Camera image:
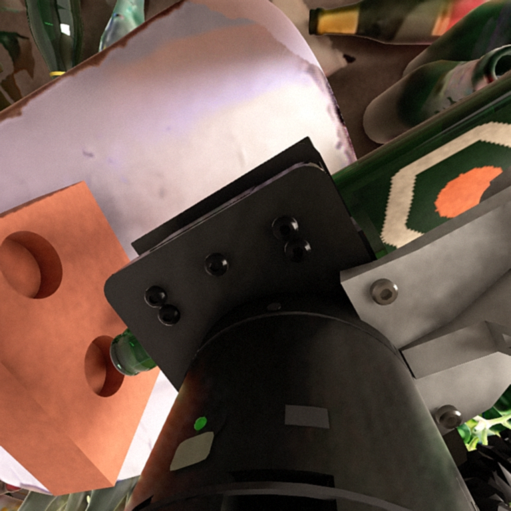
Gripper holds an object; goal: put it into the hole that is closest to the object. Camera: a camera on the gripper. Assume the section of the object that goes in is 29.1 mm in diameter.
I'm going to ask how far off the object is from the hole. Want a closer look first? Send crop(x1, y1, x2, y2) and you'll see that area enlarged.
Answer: crop(30, 290, 160, 420)
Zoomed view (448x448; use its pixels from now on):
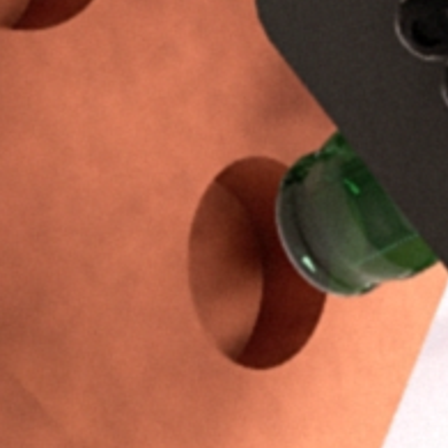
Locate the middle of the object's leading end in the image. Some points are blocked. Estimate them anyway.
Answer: (326, 228)
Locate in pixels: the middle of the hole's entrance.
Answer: (264, 259)
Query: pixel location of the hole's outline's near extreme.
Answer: (188, 278)
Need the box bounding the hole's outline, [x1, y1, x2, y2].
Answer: [187, 156, 330, 369]
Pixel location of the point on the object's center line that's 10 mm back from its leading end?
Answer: (372, 204)
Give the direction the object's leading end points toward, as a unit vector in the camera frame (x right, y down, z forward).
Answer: [-0.86, 0.48, 0.14]
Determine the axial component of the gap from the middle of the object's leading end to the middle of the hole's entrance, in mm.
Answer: 5.5
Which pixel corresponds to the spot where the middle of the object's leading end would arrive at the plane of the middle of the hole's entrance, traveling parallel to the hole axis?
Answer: (299, 235)
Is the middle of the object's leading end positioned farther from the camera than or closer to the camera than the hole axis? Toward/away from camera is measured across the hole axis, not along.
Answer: farther
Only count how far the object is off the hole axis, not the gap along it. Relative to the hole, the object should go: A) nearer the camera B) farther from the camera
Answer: A
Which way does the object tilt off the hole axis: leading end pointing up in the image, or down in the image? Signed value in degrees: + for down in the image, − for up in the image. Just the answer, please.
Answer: 13.2
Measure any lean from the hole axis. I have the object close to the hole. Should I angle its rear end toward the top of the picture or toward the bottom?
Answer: Bottom
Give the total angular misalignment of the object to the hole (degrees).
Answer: 13.2
